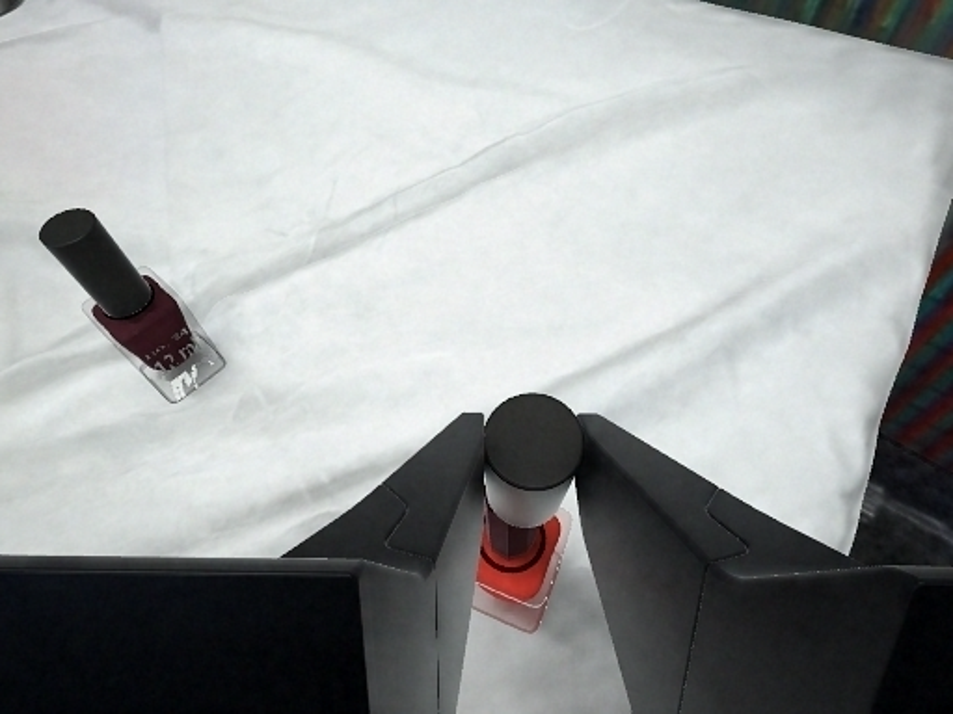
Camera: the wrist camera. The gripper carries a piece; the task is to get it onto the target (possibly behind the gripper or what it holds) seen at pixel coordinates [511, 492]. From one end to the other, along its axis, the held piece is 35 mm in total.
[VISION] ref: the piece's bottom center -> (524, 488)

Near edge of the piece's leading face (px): (523, 527)
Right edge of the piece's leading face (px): (563, 490)
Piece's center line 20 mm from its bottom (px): (529, 463)
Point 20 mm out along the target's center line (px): (511, 453)
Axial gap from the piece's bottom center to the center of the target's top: 1.4 mm
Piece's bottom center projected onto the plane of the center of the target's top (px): (524, 490)
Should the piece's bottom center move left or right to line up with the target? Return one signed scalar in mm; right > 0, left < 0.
-2.9
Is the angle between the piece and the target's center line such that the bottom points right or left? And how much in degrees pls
1° left
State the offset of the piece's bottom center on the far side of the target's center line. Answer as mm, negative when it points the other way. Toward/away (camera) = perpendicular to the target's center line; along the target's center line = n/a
0.7
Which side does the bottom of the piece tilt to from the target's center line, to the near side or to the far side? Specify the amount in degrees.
8° to the far side
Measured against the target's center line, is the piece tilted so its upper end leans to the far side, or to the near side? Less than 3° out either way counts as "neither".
Near side
